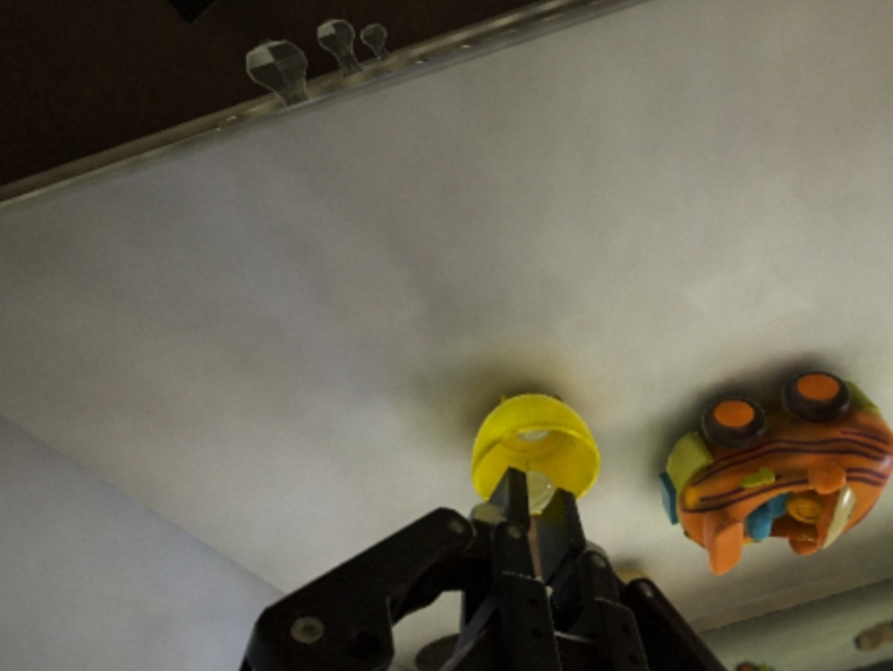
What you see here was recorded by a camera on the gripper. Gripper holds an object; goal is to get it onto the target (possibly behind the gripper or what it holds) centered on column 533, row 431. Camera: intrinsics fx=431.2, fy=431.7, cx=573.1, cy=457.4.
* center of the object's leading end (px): (530, 489)
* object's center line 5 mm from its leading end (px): (531, 496)
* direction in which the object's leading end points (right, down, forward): [-0.16, -0.50, 0.85]
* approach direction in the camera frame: [-0.19, -0.70, 0.69]
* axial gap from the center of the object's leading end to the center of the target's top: 36.2 mm
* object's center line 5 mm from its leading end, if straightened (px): (531, 498)
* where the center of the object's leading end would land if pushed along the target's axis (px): (520, 433)
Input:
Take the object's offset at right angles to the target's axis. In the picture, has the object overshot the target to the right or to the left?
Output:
It has overshot to the left.
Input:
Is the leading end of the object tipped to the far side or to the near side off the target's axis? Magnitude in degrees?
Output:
15° to the far side
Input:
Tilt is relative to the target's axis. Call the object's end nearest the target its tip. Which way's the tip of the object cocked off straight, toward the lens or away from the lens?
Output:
Away
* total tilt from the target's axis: 15°
